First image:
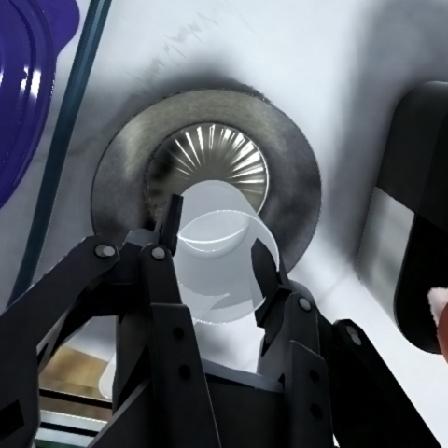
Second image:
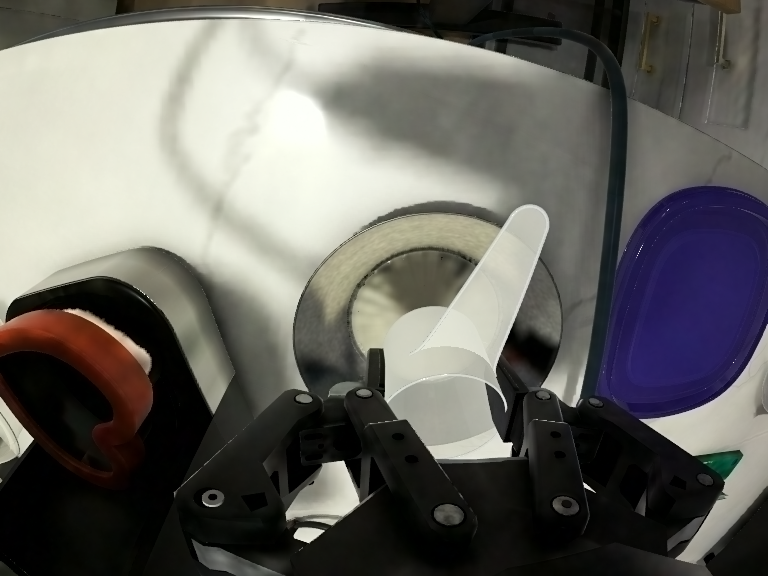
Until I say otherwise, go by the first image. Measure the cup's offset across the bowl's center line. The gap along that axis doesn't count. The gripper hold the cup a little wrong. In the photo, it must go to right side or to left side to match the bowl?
Right side
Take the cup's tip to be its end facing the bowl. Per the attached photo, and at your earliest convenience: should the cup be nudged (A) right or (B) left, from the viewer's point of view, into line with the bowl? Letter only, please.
A
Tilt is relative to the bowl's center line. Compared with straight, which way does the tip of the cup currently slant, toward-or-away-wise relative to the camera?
Away from the camera
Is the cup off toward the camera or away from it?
away
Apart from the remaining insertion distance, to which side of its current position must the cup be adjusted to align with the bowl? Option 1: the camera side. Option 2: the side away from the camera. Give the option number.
1
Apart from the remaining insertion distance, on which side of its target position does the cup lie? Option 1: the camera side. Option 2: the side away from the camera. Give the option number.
2
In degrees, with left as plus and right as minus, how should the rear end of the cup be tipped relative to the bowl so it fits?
+2°
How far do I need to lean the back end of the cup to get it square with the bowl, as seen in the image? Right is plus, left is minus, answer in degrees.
-2°
